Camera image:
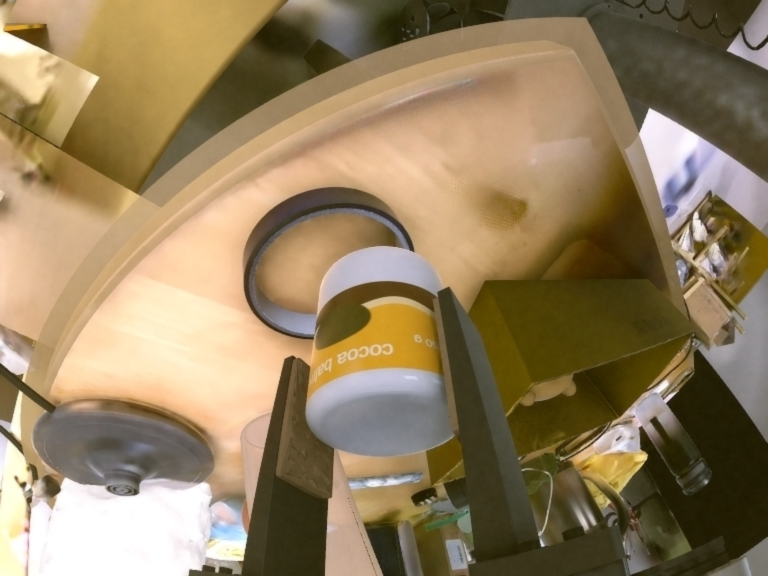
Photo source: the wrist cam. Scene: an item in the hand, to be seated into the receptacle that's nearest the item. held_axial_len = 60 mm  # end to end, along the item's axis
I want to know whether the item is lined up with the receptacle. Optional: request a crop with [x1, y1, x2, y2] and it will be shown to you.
[180, 110, 580, 510]
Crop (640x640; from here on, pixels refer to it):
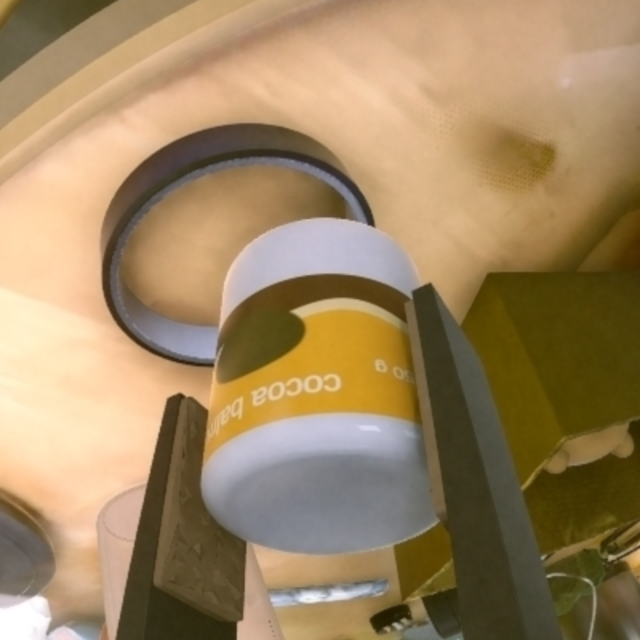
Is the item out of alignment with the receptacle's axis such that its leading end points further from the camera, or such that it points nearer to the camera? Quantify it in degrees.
further, 4°
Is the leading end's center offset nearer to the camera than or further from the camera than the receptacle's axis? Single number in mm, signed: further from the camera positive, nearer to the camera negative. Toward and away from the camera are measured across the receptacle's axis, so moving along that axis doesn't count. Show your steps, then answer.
Leading end at (322, 294), receptacle at (244, 273)
Gap along the axis ≈ 21.4 mm
Pushed straight in, it lands at (299, 243)
Its miss has a component of 8.5 px nearer to the camera
Scale that way ≈ 2.65 px/mm
Offset = 8.5 / 2.65 = 3.2 mm
=> -3.2
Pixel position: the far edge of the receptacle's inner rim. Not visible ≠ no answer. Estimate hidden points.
(277, 348)
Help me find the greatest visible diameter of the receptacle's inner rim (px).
248 px
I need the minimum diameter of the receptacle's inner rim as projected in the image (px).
186 px
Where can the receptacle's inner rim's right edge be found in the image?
(360, 228)
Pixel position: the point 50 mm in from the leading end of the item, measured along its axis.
(331, 466)
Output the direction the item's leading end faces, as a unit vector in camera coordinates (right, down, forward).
[-0.04, -0.68, 0.73]
